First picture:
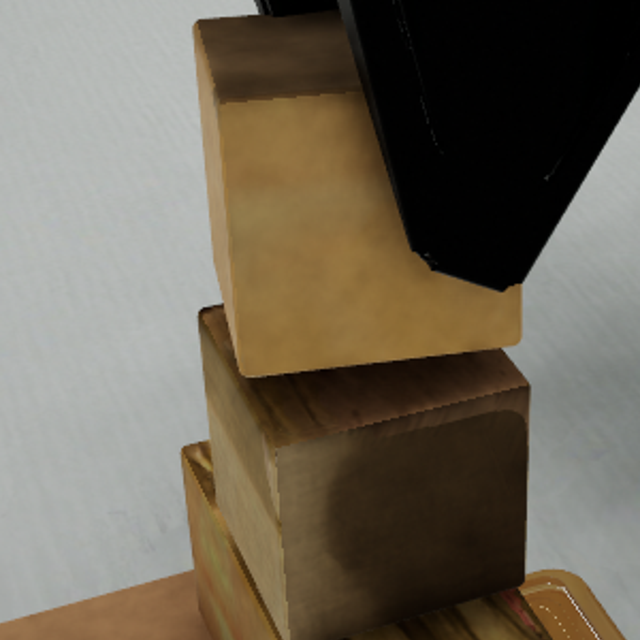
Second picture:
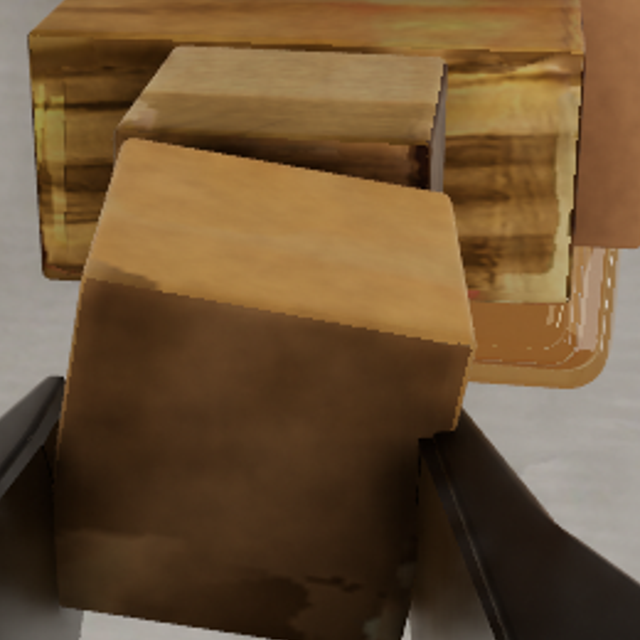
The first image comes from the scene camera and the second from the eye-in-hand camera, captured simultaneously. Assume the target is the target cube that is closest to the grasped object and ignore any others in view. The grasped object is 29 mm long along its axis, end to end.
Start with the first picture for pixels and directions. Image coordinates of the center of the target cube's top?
(358, 342)
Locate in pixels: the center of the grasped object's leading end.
(360, 305)
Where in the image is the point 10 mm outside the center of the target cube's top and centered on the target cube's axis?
(354, 263)
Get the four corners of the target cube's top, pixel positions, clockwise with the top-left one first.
(192, 305), (430, 252), (536, 381), (271, 448)
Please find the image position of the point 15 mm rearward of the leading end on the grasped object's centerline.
(354, 175)
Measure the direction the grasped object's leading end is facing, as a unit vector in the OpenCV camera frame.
[0.02, 0.89, 0.45]
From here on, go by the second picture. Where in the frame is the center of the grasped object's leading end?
(260, 310)
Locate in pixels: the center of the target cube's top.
(269, 285)
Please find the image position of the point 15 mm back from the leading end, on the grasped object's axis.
(254, 390)
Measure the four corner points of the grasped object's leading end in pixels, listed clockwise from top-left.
(123, 132), (453, 191), (386, 472), (79, 421)
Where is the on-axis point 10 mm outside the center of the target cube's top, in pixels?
(253, 330)
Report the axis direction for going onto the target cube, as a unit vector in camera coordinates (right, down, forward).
[0.11, -0.38, 0.92]
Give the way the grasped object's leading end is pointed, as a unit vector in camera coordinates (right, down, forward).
[0.00, -0.42, 0.91]
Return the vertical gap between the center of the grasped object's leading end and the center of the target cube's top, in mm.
4.7
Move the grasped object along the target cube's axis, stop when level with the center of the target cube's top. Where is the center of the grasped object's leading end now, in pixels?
(268, 289)
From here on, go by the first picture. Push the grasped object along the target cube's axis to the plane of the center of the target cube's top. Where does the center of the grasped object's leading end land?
(361, 341)
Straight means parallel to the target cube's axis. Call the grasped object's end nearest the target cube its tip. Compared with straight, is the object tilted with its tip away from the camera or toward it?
It's tilted with its tip toward the camera.
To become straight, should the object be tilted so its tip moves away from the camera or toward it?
It should be tilted so its tip moves away from the camera.
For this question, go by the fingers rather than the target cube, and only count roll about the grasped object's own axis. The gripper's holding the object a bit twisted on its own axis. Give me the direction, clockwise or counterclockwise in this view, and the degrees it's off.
Clockwise, 11°
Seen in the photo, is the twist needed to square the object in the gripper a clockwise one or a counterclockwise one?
It's a counterclockwise twist.
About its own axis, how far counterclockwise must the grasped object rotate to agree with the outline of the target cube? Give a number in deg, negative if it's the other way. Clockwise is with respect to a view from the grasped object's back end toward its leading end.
10
